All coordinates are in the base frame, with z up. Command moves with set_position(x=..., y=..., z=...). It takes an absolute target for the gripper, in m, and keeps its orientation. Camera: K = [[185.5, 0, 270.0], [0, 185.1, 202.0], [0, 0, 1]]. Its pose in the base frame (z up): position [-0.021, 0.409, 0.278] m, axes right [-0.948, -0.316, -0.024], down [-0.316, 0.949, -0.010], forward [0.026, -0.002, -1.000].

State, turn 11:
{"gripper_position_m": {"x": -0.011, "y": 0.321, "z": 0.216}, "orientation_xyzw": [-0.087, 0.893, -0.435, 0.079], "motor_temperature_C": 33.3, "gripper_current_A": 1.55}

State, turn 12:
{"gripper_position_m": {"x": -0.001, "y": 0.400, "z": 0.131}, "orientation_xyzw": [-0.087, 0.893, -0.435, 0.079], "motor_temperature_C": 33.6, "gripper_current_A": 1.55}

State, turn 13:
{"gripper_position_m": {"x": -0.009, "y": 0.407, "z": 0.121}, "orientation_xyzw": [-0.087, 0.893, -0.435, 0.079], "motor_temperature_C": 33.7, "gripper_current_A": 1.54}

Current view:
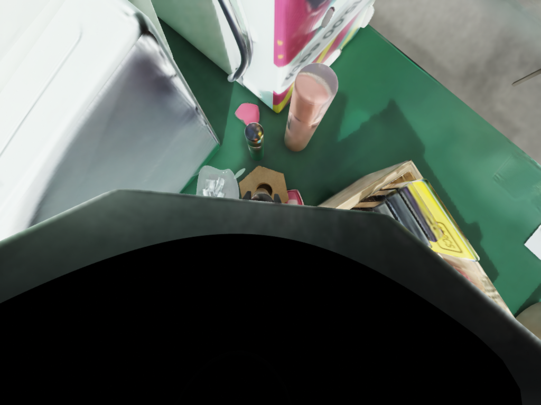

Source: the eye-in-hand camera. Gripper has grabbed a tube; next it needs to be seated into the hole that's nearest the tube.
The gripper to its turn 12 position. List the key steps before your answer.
Now at {"x": -0.009, "y": 0.407, "z": 0.121}
Move by {"x": 0.008, "y": -0.007, "z": 0.010}
x: -0.009 + 0.008 = -0.001
y: 0.407 - 0.007 = 0.400
z: 0.121 + 0.010 = 0.131
Final answer: set_position(x=-0.001, y=0.400, z=0.131)
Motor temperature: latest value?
33.7 C
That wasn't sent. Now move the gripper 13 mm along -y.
set_position(x=-0.009, y=0.394, z=0.121)
